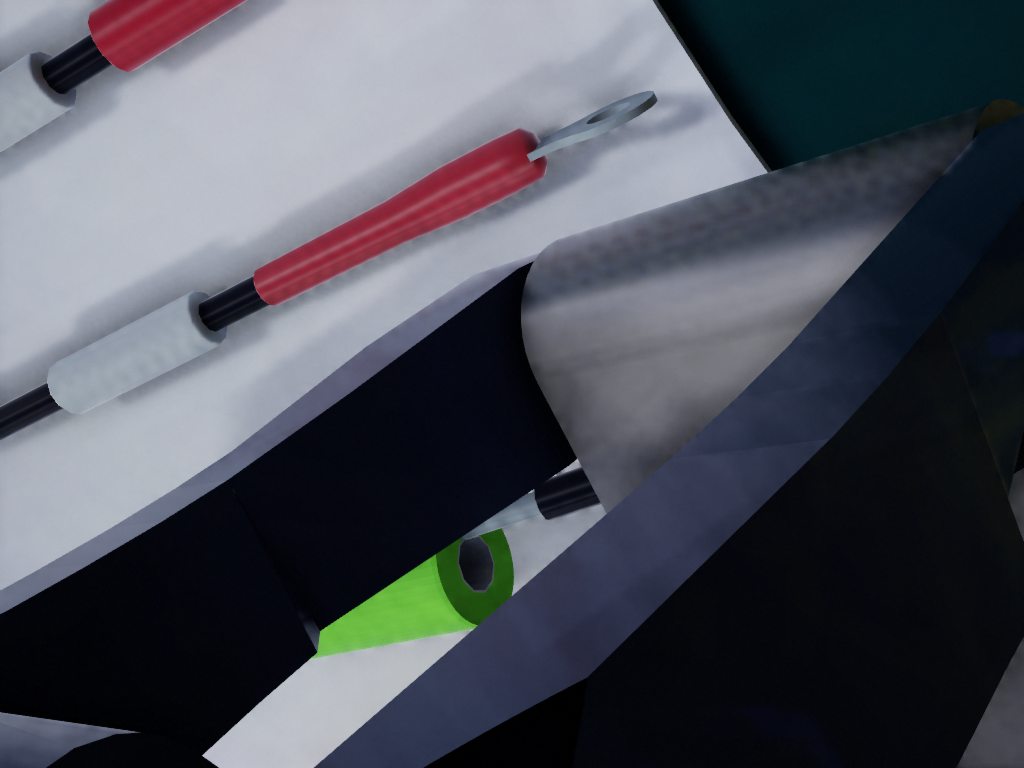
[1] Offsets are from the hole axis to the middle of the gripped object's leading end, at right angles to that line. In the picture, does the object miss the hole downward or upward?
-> It misses upward in the picture.

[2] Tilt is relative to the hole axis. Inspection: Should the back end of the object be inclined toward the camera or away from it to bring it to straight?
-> The back end should be inclined 9.5° toward the camera.

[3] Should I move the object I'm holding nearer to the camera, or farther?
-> I should move it farther.

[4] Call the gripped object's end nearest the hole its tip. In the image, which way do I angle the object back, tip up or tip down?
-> Tip up
